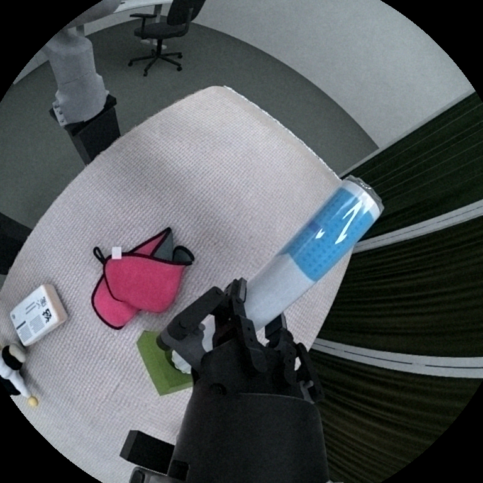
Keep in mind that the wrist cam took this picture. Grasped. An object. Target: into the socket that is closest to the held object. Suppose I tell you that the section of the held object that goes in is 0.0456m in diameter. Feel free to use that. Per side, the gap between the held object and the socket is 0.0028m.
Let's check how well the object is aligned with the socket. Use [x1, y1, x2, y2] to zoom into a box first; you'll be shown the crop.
[130, 220, 290, 380]
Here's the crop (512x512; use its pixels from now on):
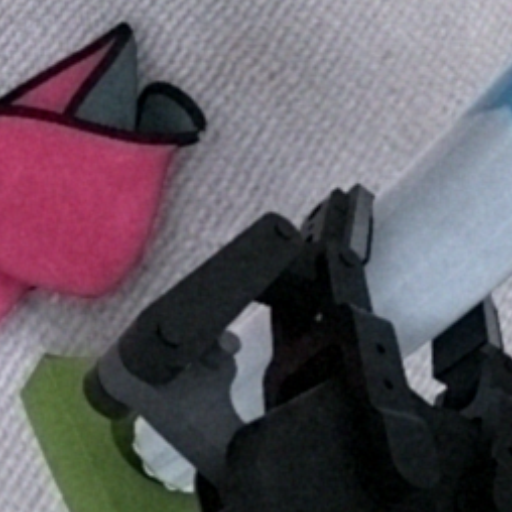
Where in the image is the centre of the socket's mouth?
[161, 439]
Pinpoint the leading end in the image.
[178, 447]
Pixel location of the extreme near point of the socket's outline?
[132, 467]
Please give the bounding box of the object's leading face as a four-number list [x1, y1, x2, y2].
[133, 404, 220, 492]
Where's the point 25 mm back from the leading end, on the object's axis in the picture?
[205, 428]
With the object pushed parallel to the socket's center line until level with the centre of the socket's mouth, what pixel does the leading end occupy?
[172, 453]
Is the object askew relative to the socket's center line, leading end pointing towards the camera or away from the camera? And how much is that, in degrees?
9° away
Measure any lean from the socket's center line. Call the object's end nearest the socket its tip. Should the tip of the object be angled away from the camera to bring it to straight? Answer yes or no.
no
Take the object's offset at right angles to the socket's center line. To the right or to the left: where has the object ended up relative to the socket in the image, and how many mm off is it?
To the right, 7.9 mm
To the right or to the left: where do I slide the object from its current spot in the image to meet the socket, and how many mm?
To the left, 7.9 mm
